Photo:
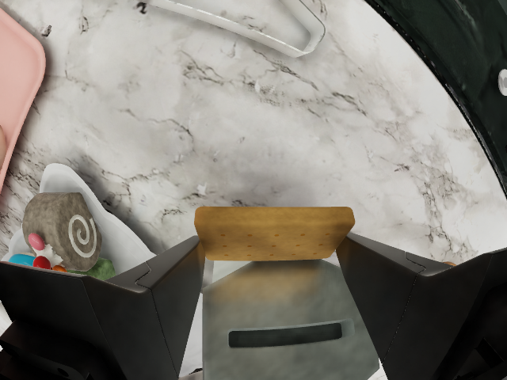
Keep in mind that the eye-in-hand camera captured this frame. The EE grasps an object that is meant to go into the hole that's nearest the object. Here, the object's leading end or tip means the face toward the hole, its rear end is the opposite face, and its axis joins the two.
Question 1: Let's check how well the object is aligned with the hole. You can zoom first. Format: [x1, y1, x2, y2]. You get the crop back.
[110, 110, 380, 380]
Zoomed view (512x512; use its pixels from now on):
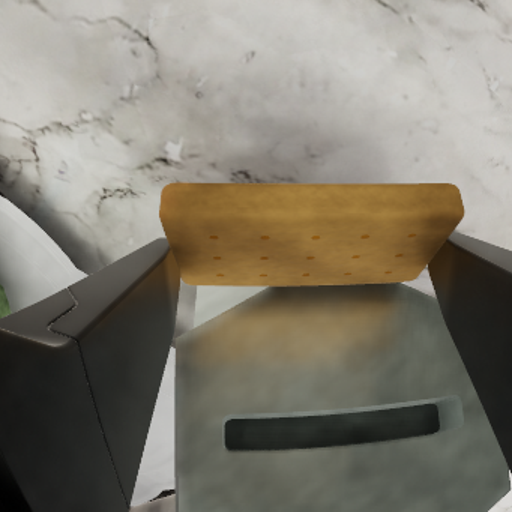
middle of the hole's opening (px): (348,426)
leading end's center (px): (301,273)
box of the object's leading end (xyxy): [184, 256, 414, 287]
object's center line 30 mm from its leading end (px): (319,215)
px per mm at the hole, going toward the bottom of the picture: 4.0

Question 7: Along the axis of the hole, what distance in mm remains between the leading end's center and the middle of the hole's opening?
Unclear when looking along the axis: about 3 to 17 mm. A side view would help.
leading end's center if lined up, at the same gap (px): (355,424)
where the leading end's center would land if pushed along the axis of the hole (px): (298,284)

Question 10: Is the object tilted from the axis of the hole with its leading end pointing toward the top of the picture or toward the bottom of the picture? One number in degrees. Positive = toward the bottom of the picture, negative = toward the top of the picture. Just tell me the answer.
1

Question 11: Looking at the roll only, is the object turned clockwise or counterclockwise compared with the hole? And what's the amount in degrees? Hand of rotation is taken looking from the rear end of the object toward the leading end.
clockwise, 1°

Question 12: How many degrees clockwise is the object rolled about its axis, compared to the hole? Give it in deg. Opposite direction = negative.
1

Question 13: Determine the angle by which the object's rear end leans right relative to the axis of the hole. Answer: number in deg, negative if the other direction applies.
0

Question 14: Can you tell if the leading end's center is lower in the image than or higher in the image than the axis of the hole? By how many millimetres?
higher, 37 mm
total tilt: 1°
